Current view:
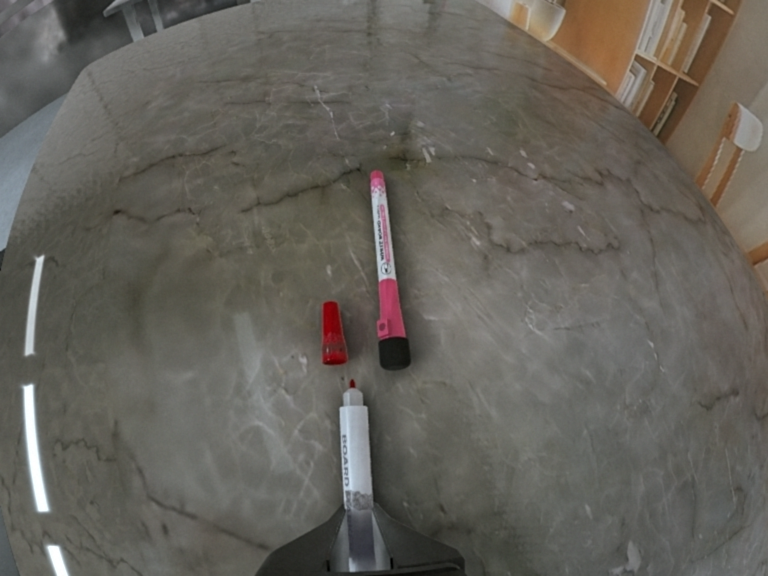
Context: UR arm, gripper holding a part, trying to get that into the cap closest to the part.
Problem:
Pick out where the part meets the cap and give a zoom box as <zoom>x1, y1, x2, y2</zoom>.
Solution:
<zoom>310, 350, 410, 450</zoom>
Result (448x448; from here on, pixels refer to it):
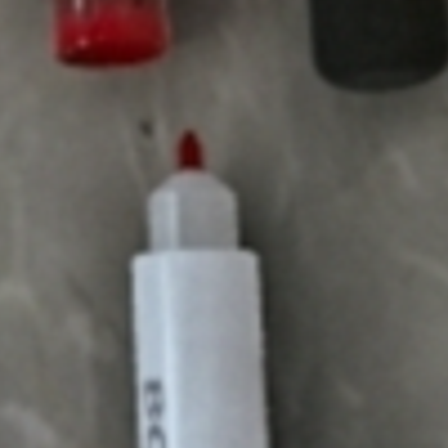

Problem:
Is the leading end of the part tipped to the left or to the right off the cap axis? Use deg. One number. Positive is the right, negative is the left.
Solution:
4

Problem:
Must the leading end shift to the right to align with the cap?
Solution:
no

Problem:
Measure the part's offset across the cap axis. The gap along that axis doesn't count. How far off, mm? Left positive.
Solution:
-8.0 mm

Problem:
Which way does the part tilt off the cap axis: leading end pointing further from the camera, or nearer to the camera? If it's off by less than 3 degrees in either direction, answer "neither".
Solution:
neither
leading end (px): (189, 128)
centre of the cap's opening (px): (112, 55)
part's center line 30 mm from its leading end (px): (201, 388)
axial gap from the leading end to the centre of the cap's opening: 10.0 mm
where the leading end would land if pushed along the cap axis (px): (179, 45)
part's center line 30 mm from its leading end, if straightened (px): (220, 386)
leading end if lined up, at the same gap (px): (120, 138)
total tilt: 4 degrees
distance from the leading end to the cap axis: 8.2 mm
